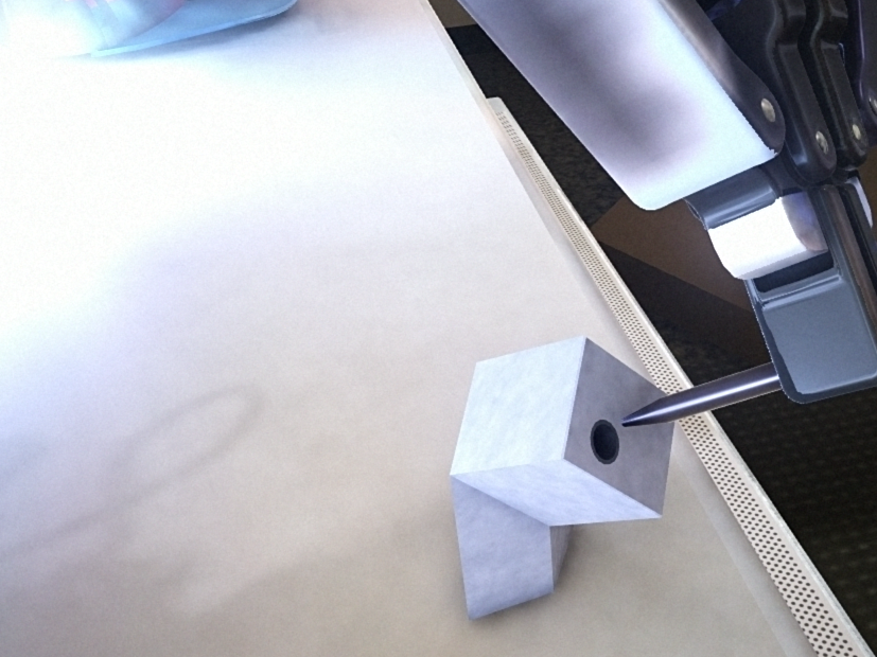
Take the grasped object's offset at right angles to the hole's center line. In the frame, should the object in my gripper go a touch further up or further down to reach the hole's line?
down
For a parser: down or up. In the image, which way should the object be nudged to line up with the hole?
down
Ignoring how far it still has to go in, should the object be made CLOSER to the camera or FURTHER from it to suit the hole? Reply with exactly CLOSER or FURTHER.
CLOSER
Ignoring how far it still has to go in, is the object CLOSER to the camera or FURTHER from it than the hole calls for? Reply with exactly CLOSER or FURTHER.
FURTHER
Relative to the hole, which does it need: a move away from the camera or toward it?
toward
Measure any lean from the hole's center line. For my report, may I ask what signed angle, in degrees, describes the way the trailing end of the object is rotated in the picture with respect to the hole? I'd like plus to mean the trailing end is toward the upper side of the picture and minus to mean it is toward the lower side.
+6.2°
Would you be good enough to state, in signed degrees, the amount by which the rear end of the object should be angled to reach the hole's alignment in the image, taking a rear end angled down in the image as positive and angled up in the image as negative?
+6.2°
